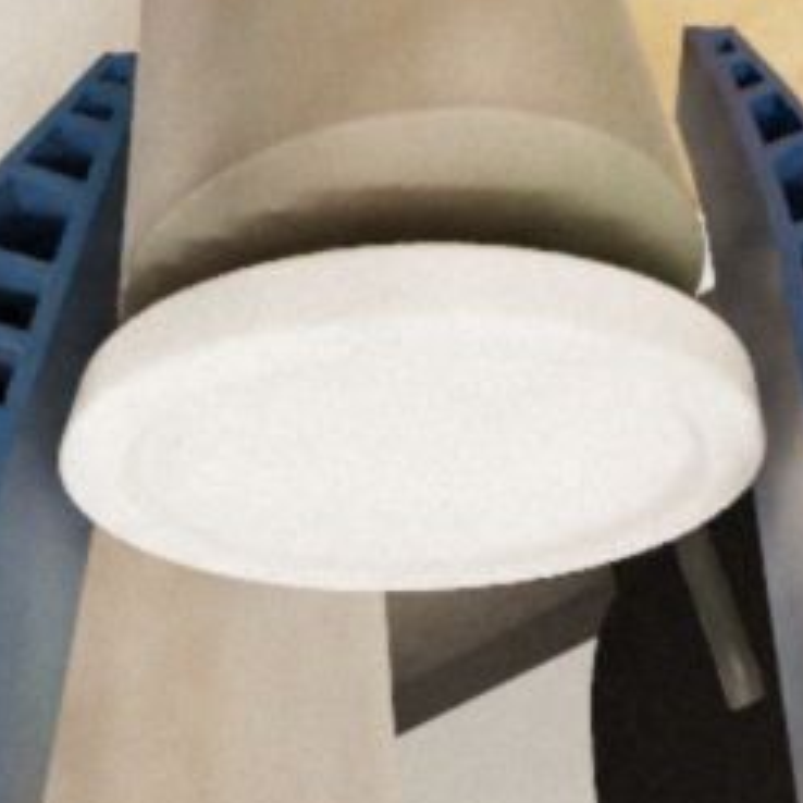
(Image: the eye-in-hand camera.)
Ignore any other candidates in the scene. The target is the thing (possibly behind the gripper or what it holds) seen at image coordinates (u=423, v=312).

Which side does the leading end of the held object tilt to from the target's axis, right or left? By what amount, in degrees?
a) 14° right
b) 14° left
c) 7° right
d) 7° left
c

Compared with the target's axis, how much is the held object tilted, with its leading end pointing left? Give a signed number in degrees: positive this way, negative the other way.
-7

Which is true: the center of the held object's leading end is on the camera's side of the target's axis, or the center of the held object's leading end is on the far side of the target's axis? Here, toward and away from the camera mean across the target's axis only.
Far side

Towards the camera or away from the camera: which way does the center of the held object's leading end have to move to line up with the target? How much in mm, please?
2.0 mm towards

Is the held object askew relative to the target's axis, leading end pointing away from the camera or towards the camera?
Towards

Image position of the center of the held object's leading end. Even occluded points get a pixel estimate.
[420, 407]

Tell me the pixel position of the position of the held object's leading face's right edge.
[750, 393]

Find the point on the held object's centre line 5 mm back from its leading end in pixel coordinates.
[420, 487]

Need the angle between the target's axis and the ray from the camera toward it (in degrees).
56

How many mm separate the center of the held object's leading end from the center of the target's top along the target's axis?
5.6 mm

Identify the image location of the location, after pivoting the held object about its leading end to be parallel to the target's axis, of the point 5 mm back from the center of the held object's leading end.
[429, 482]

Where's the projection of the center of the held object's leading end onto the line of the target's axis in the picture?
[433, 388]

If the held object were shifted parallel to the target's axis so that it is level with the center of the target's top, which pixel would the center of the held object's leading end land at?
[411, 332]
